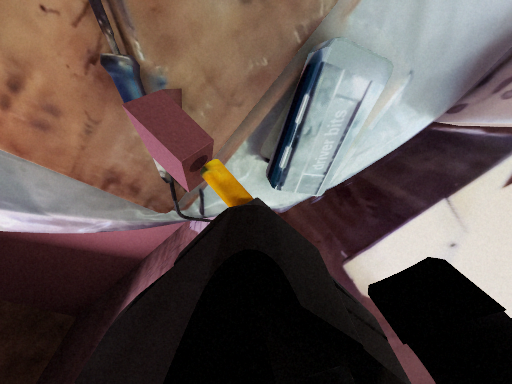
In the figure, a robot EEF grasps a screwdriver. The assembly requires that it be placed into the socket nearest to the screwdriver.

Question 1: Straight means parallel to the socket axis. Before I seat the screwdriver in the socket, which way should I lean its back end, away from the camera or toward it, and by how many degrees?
Away from the camera, by 4 degrees.

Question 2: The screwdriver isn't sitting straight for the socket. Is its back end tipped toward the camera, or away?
Toward
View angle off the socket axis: 69°

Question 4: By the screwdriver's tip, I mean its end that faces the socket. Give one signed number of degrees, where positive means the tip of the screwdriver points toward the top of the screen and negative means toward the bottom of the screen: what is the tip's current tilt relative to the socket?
4

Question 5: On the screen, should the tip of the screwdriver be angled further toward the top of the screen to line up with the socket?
No
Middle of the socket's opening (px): [198, 163]

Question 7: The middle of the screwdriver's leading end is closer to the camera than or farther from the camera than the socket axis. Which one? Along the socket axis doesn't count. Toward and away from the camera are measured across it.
Closer

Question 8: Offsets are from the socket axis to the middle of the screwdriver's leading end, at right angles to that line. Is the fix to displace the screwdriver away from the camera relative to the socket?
Yes
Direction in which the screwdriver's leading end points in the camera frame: [-0.67, -0.74, 0.08]
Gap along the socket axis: 5.9 mm
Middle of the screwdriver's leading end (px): [205, 162]
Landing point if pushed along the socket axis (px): [200, 157]

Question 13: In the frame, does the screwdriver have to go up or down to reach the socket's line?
It has to go down in the frame.
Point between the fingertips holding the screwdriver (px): [253, 211]
